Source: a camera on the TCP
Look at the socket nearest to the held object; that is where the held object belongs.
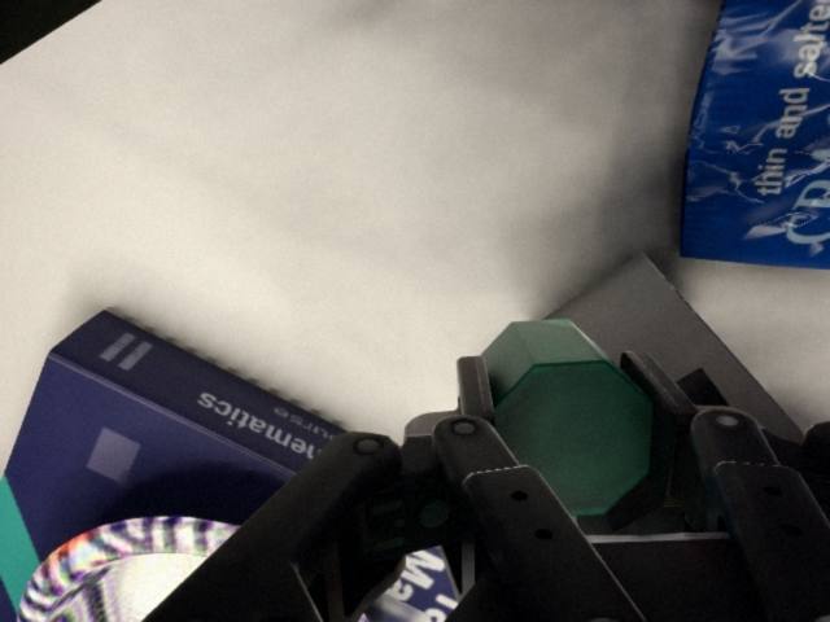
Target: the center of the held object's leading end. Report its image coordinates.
(606, 454)
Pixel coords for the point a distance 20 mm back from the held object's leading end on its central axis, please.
(549, 405)
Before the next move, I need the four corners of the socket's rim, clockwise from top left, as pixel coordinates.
(582, 437), (701, 366), (765, 450), (612, 533)
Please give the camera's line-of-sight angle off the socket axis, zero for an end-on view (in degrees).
54
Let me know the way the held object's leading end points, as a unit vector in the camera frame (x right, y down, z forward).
[0.75, 0.64, 0.14]
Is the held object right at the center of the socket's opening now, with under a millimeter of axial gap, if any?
no
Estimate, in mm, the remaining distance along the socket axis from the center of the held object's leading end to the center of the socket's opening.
9.4 mm
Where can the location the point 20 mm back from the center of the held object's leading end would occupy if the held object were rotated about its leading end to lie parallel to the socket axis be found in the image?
(561, 399)
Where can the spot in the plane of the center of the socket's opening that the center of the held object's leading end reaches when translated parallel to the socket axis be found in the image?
(626, 478)
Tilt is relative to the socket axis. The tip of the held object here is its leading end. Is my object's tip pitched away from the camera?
No.
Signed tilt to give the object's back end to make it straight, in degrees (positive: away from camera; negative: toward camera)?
-5°
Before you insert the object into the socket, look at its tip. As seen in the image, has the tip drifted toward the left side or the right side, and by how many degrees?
The right side, 10 degrees
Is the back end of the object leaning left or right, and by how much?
Left, 10°
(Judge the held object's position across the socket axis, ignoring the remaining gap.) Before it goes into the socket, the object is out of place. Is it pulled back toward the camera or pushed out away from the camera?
Pulled back
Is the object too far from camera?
No
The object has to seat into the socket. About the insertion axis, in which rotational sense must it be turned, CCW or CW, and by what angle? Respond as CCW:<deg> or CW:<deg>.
CW:8
